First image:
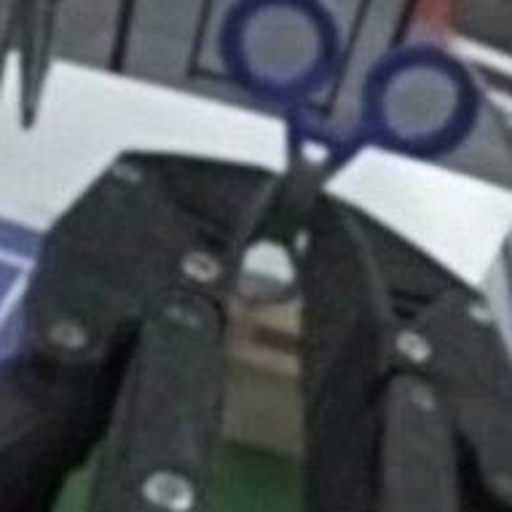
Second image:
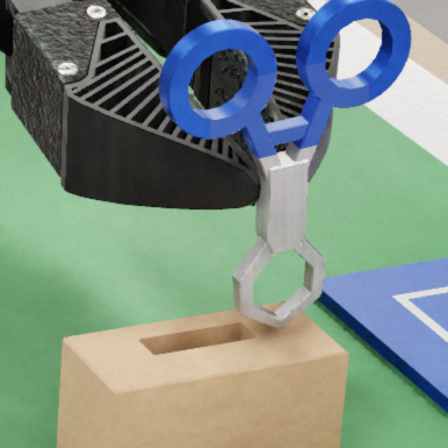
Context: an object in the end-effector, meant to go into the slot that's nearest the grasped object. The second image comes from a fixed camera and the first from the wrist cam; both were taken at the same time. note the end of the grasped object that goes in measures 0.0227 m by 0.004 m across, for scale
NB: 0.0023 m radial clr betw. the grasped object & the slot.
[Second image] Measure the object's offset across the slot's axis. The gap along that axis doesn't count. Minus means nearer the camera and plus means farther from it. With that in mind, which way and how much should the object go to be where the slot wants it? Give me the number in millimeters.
-3.0 mm

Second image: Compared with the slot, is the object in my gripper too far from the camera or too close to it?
It's too far from the camera.

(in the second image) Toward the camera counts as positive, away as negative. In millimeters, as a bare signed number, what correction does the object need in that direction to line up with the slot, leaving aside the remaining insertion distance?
3.0

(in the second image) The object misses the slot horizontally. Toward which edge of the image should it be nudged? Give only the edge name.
left

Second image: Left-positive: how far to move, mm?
18.3 mm

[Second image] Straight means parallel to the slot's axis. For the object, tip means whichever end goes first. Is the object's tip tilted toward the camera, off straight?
No.

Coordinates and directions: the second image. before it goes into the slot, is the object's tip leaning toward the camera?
no

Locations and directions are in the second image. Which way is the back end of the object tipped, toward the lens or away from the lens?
Toward the lens

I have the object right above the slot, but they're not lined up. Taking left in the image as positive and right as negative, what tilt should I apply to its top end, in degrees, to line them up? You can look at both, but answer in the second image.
-3°
